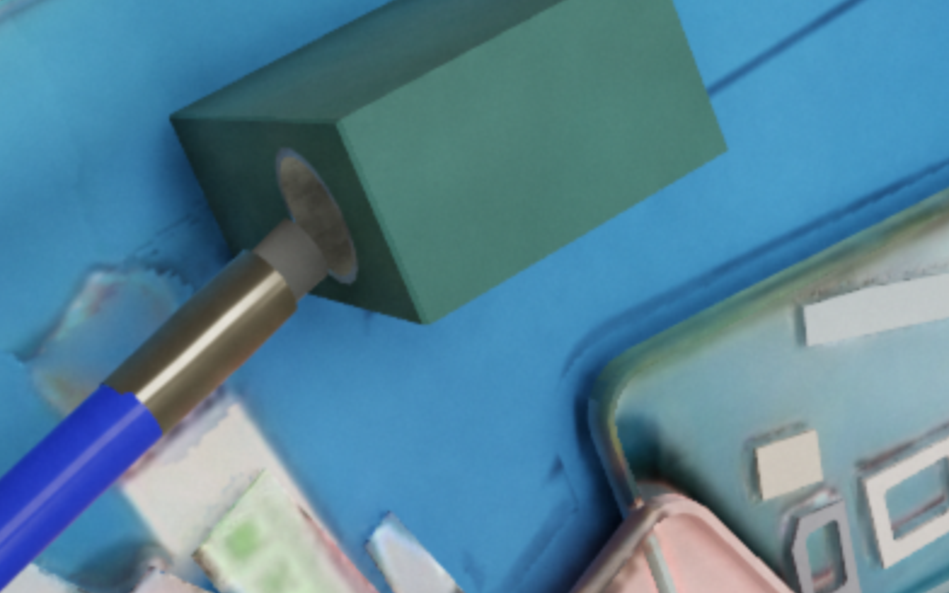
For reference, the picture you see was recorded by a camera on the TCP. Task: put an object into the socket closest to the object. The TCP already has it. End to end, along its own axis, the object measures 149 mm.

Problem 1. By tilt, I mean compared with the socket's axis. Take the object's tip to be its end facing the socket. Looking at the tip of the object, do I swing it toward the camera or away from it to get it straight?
Toward
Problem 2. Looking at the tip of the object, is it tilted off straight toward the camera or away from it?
Away
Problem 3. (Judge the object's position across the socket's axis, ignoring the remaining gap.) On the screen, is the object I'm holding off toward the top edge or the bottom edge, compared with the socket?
bottom
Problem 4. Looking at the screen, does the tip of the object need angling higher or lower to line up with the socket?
Lower
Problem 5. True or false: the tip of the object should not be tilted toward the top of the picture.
True
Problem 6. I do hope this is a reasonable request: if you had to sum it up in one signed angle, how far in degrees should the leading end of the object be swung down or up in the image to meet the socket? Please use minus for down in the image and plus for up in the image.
-13°
